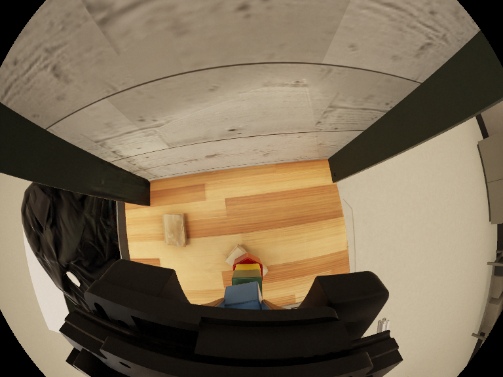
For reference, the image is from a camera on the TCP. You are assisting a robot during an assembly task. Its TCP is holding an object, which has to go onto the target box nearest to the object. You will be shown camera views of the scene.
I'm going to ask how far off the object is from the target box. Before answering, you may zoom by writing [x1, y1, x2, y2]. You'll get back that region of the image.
[190, 250, 290, 350]
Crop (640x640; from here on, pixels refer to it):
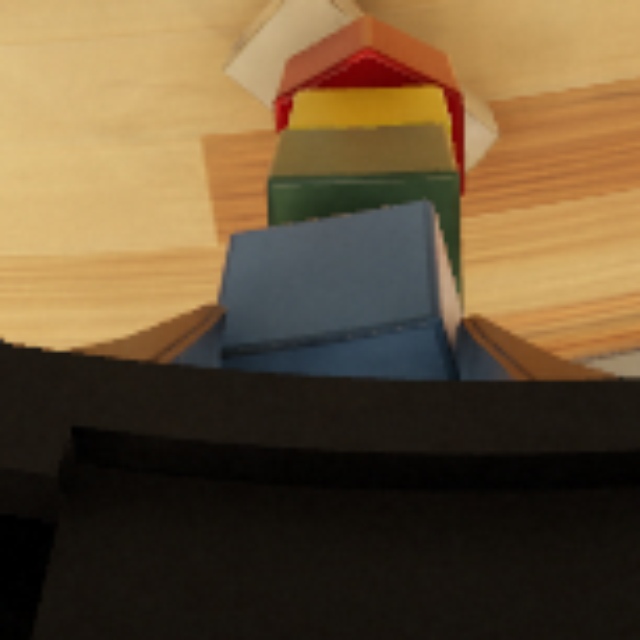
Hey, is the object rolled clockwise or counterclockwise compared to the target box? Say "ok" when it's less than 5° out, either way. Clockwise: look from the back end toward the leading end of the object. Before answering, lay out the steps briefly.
Across its leading end, its midline runs from (256, 313) to (454, 280)
Matched to the target box, that would run from (252, 298) to (456, 295)
So it's rolled about 11° counterclockwise
So: Counterclockwise
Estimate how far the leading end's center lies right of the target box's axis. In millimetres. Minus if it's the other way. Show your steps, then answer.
Leading end at (354, 298), target box at (365, 261)
Gap along the axis ≈ 13.7 mm
Pushed straight on, it lands at (354, 264)
Its miss has a component of 10.5 px left
Scale that way ≈ 6.64 px/mm
Offset = 10.5 / 6.64 = 1.6 mm
So: -1.6
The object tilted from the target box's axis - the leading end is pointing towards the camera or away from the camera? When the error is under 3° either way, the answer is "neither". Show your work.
Leading end at (354, 298)
10 mm back along its center line: (353, 341)
If it were straight, that would be at (354, 327)
The difference has a component of 15.5 px away from the camera
At about 6.43 px/mm, that's 15.5 / 6.43 = 2.4 mm
Its back end leans asin(2.4 / 10) = 14° that way, so its leading end points towards the camera
So: Towards
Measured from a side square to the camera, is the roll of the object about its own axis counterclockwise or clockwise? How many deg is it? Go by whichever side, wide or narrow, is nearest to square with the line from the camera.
Counterclockwise, 14°
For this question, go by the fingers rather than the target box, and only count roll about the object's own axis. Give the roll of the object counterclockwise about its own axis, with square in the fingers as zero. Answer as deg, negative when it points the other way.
+16
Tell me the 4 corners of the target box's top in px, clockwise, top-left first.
(265, 177), (459, 172), (463, 338), (274, 344)
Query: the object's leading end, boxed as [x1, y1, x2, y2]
[227, 195, 475, 389]
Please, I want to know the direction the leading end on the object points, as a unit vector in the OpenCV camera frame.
[-0.01, -0.09, 1.00]
